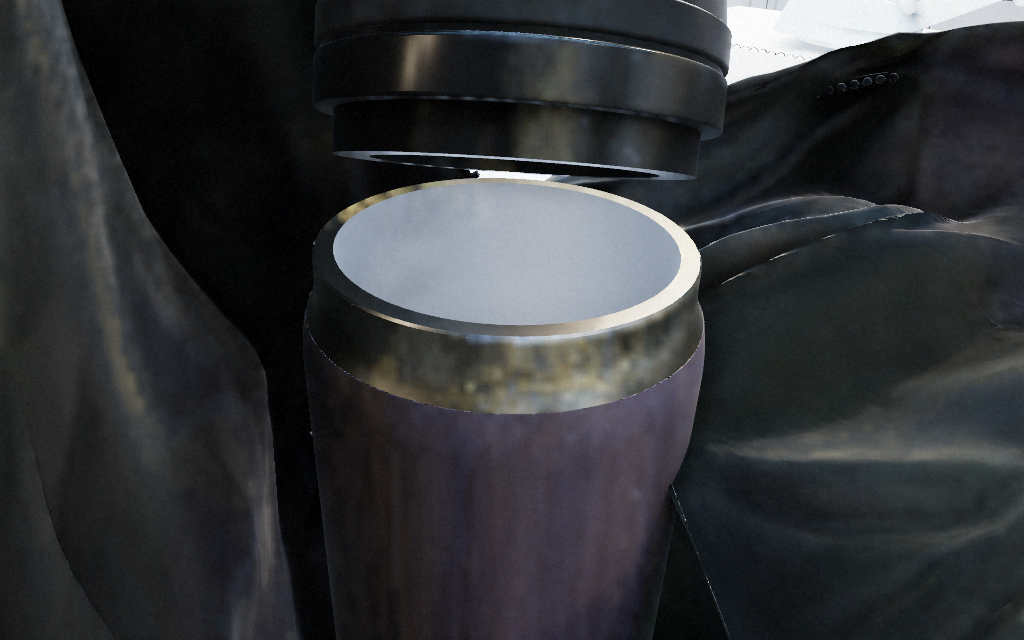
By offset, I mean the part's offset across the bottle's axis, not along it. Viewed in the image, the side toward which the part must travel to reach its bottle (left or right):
Left
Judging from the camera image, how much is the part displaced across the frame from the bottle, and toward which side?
0.7 mm toward the right
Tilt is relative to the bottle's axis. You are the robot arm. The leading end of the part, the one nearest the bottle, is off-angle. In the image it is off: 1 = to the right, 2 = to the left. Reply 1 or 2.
2
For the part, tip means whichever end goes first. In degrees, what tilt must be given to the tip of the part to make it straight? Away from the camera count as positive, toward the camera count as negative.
+20°
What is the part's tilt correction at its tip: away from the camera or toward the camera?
The tip needs 20° away from the camera.
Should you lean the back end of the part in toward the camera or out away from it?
toward
